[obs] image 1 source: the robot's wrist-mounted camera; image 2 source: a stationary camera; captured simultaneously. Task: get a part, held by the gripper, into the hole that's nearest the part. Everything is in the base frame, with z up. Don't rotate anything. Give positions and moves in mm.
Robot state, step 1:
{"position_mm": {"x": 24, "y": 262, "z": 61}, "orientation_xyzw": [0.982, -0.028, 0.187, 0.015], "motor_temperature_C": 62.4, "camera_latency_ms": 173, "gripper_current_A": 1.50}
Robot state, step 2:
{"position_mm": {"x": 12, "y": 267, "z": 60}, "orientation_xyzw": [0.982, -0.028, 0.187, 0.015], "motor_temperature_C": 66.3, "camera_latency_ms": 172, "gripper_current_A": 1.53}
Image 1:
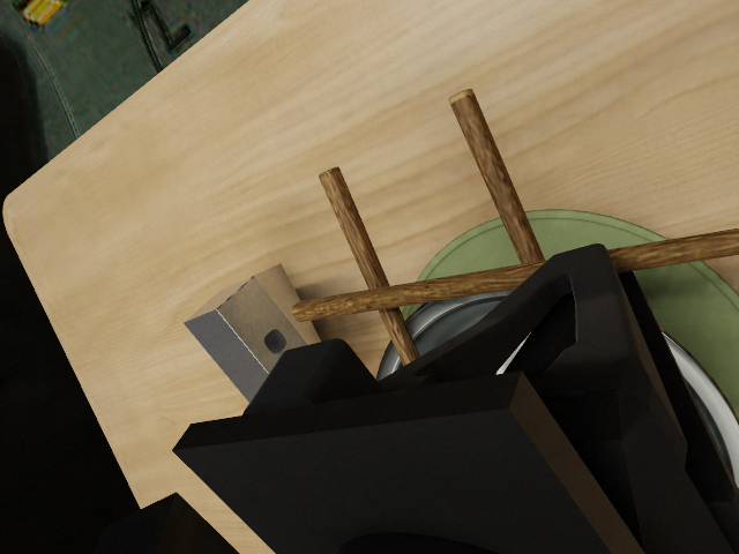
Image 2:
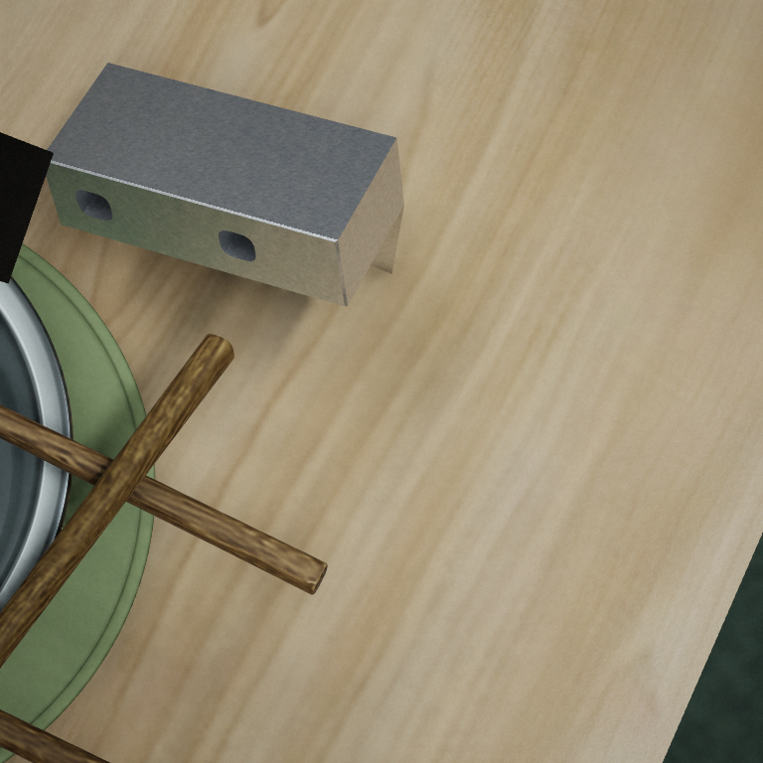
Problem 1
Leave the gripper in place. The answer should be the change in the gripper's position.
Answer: {"x": 0, "y": 0, "z": 0}

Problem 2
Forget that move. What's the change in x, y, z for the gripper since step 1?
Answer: {"x": -12, "y": 5, "z": -1}

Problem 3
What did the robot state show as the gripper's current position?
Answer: {"x": 12, "y": 267, "z": 60}
